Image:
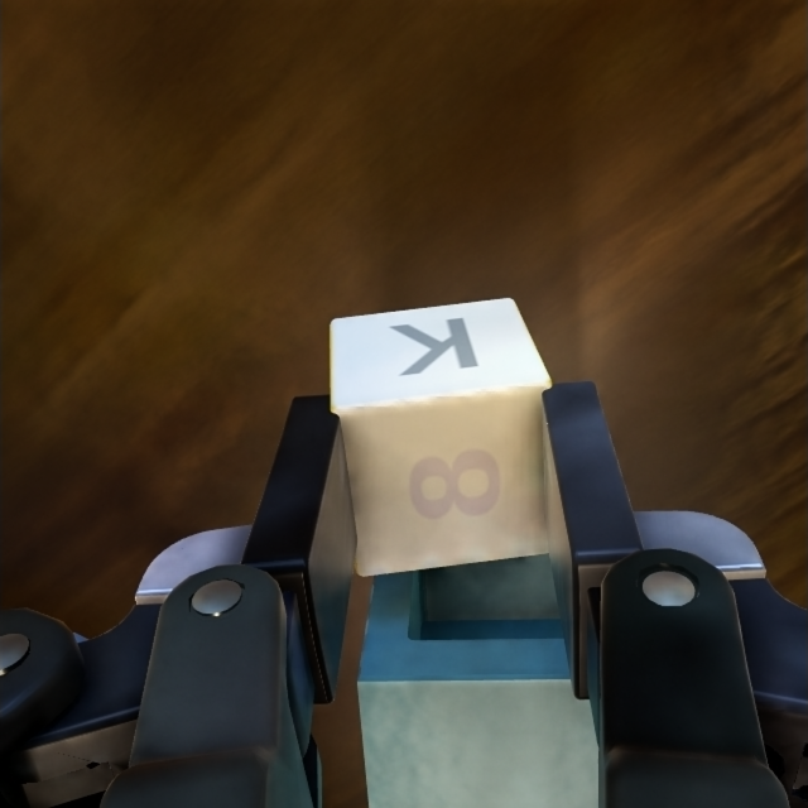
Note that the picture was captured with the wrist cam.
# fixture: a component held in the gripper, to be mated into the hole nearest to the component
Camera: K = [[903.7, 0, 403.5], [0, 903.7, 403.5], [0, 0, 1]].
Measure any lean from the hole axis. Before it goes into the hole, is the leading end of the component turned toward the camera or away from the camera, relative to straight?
away
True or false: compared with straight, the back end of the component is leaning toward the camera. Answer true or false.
true
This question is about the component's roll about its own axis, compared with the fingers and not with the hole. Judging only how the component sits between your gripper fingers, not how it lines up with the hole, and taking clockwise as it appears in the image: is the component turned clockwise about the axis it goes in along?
No
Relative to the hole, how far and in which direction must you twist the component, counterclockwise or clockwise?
Twist it 7° clockwise.
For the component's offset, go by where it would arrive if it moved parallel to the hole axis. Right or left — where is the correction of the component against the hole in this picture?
Right
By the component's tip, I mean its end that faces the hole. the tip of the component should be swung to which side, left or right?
left
